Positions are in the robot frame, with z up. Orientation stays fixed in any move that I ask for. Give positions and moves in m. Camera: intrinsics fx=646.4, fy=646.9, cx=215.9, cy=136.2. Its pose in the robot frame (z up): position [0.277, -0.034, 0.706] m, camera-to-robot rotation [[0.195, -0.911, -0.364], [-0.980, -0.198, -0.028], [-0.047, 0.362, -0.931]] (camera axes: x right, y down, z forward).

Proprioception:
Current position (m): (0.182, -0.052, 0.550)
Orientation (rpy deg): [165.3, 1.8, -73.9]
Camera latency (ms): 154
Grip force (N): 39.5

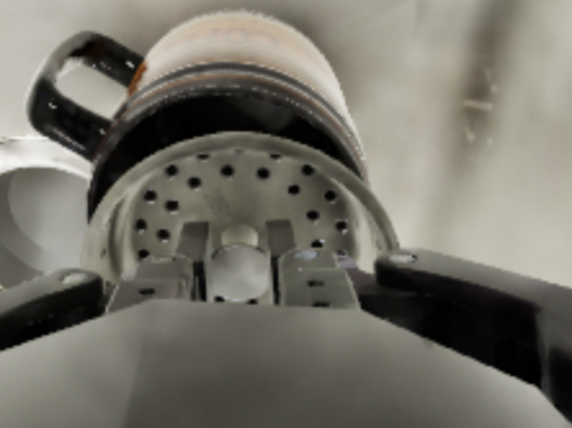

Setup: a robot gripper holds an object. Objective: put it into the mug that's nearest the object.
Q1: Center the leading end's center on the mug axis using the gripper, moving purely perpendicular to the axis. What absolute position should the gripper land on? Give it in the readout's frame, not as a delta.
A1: (0.181, -0.048, 0.550)
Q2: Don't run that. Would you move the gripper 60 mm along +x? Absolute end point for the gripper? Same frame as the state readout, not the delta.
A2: (0.242, -0.052, 0.550)
